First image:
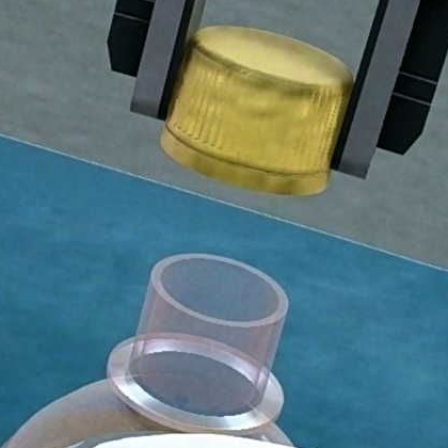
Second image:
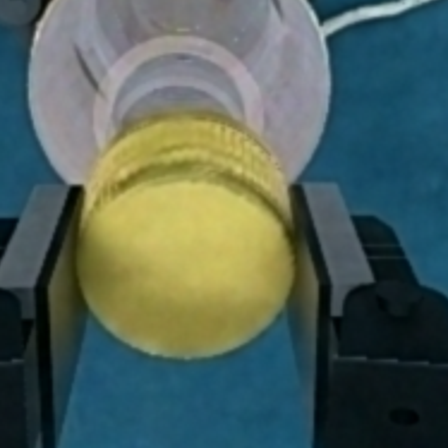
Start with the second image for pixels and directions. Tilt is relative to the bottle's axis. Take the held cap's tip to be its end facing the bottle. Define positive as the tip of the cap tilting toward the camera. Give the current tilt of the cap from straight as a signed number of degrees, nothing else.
8
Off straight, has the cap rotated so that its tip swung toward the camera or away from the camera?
Toward the camera
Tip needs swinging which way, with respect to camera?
Away from the camera.
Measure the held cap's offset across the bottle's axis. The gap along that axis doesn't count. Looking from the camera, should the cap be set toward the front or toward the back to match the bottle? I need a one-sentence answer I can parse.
It should be set toward the front.
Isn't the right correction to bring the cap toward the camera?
Yes
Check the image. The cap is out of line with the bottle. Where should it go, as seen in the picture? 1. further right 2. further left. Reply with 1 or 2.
2
